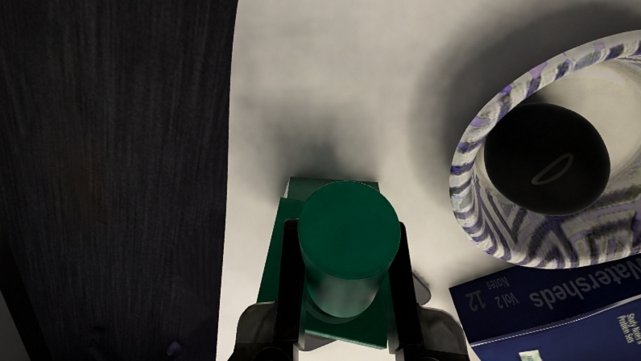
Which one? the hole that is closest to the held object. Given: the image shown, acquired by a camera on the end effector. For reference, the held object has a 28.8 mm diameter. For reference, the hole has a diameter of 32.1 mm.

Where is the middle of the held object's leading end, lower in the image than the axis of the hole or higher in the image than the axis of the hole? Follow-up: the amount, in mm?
lower, 4.7 mm
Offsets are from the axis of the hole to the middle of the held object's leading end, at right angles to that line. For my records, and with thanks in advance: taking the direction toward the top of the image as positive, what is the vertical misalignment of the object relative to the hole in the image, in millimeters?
-4.7 mm
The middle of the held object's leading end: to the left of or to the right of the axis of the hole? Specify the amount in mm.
right, 2.5 mm
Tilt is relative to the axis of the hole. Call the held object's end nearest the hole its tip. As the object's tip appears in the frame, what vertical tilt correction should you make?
Tip tilted up
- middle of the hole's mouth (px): [333, 280]
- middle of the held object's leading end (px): [341, 278]
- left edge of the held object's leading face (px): [306, 279]
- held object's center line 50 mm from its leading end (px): [347, 235]
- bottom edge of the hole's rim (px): [336, 317]
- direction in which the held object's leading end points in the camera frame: [0.08, 0.60, 0.80]
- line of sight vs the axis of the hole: 10 degrees
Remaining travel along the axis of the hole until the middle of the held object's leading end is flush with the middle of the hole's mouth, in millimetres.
Unclear when looking along the axis: about 14 to 34 mm. A side view would settle it.
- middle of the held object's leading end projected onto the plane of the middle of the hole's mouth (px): [339, 290]
